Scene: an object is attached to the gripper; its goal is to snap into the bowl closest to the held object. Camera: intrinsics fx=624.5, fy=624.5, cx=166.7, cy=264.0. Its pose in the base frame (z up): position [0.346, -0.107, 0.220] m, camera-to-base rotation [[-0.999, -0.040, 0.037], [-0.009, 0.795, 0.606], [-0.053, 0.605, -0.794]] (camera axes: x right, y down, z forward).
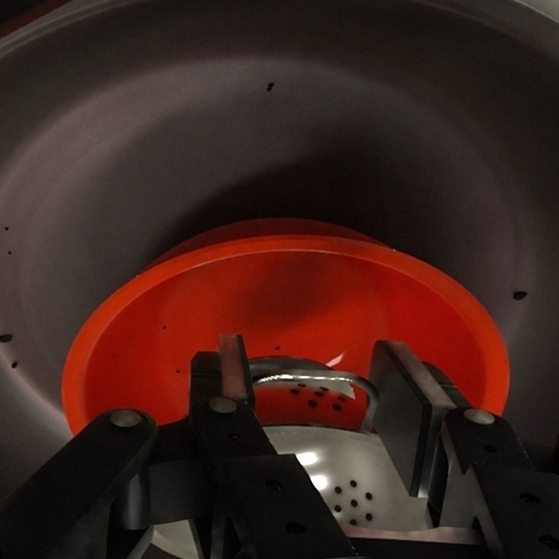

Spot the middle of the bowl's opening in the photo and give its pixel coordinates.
(277, 414)
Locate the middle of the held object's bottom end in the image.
(273, 404)
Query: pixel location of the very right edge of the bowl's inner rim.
(495, 398)
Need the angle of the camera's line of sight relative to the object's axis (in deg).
56 degrees
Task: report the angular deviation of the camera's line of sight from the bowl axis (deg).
51 degrees
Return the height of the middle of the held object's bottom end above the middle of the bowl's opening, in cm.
0.34 cm
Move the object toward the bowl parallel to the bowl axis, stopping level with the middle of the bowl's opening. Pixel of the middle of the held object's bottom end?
(273, 396)
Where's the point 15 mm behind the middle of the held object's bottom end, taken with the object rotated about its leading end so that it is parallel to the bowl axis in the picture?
(277, 438)
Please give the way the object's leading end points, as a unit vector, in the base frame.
[0.00, -0.11, -0.99]
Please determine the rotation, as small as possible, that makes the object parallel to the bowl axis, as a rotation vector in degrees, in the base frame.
[6, 0, 0]
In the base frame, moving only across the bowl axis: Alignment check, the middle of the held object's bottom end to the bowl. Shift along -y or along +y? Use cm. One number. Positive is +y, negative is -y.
+0.95
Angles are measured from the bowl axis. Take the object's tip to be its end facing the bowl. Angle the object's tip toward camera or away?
away
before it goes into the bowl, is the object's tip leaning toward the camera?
yes
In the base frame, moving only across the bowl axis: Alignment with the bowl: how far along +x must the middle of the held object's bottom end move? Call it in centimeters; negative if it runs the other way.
-0.28
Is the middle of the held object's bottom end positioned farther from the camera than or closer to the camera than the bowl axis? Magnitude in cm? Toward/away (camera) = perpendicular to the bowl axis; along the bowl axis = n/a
closer, 0.99 cm
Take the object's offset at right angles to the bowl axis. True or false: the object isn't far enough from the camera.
True
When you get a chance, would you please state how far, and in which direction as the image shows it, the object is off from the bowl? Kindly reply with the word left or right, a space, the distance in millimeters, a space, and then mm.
left 1.0 mm
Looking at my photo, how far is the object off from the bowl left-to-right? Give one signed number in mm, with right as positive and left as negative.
-1.0 mm
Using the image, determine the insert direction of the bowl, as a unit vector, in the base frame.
[0.00, 0.00, -1.00]
